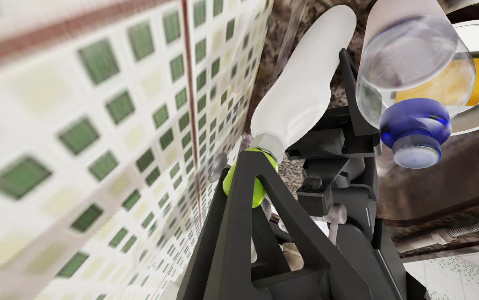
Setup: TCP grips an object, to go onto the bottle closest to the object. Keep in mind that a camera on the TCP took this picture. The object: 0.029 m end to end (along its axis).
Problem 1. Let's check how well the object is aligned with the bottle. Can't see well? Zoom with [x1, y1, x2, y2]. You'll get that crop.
[210, 100, 310, 200]
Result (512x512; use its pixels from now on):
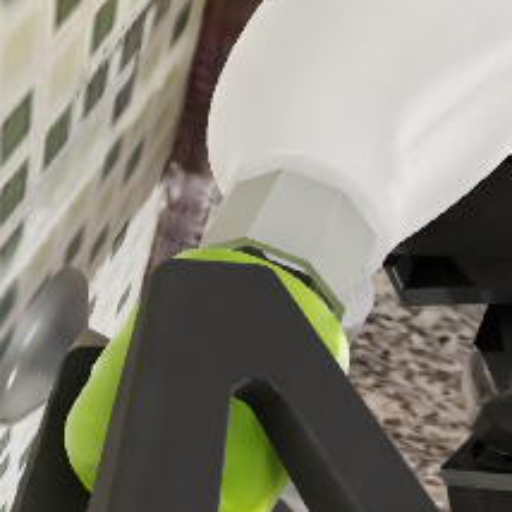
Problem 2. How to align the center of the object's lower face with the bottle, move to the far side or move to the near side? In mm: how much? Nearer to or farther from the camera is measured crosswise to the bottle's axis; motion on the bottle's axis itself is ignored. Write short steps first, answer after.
Leading end at (252, 322), bottle at (265, 297)
Gap along the axis ≈ 3.1 mm
Pushed straight on, it lands at (261, 304)
Its miss has a component of 7.8 px to the far side
Scale that way ≈ 4.65 px/mm
Offset = 7.8 / 4.65 = 1.7 mm
Final answer: 1.7 mm to the near side
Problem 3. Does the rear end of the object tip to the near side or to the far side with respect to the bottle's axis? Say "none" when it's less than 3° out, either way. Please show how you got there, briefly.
If it were straight, the object would be seen about 55° from end-on
It's seen about 55° from end-on
Its rear end leans 55 - 55 = 0°
Final answer: none
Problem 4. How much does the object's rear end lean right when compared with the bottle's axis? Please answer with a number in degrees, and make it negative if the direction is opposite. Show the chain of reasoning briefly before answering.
Leading end at (252, 322)
10 mm back along its center line: (216, 380)
If it were straight, that would be at (221, 383)
The difference has a component of 5.5 px left
At about 8.4 px/mm, that's 5.5 / 8.4 = 0.7 mm
Its rear end leans asin(0.7 / 10) = 4° that way, so its leading end points right
Final answer: -4
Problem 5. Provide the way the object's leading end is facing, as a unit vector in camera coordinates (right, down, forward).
[0.49, -0.66, 0.57]
